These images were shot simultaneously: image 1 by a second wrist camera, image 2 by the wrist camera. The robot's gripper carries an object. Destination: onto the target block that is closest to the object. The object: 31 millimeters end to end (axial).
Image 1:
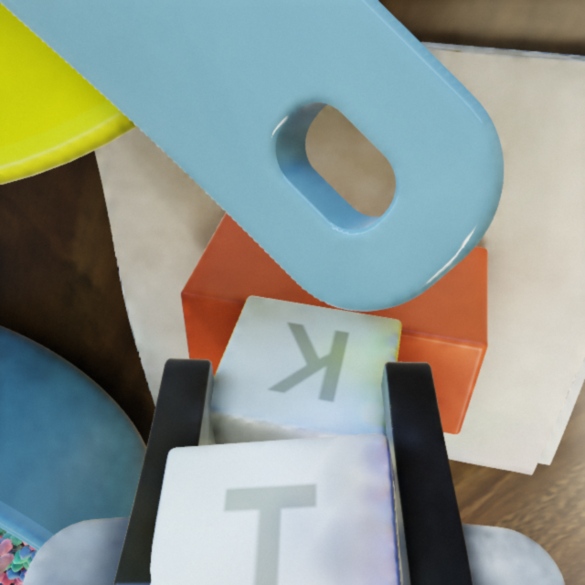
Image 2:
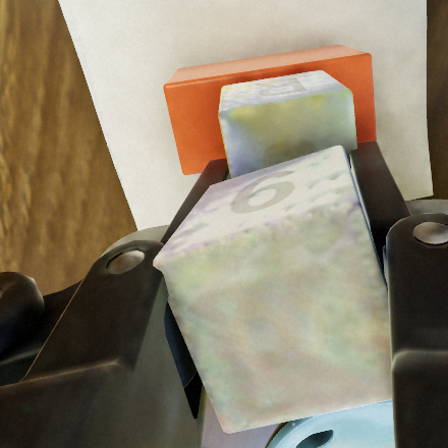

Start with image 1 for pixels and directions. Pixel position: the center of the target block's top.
(289, 479)
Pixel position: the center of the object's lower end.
(294, 486)
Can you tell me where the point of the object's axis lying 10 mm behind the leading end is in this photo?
(292, 555)
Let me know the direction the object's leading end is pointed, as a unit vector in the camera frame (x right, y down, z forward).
[0.03, -0.75, 0.67]
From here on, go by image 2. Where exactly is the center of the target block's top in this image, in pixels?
(295, 163)
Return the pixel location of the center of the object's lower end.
(295, 227)
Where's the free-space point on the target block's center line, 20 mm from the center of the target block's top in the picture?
(314, 207)
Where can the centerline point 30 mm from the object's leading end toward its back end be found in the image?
(286, 328)
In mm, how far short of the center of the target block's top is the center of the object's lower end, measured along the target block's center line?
7.6 mm
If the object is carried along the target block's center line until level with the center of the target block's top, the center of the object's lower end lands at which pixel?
(290, 210)
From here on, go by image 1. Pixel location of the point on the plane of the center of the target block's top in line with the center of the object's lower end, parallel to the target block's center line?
(305, 443)
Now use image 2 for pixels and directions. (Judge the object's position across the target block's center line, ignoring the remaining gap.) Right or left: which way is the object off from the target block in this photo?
It's off to the left.
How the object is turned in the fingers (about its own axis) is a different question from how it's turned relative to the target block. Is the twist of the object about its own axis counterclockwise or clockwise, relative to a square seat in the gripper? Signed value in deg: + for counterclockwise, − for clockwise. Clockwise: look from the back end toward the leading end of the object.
10
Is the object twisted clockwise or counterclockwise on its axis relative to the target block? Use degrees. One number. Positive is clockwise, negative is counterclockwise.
-11
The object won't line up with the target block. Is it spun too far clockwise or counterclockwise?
It's spun 11° too far counterclockwise.
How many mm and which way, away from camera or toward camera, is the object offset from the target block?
10.5 mm away from the camera.
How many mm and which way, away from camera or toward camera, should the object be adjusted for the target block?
10.5 mm toward the camera.
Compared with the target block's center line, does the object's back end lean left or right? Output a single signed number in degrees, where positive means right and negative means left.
-10
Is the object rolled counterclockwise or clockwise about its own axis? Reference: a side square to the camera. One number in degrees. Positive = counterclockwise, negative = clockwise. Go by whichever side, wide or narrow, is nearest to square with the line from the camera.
23
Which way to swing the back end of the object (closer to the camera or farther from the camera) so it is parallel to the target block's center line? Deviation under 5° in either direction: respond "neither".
Farther
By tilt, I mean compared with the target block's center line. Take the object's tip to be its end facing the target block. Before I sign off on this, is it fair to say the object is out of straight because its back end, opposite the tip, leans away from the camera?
No
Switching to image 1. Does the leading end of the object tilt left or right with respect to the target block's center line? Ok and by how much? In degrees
Left, 12°
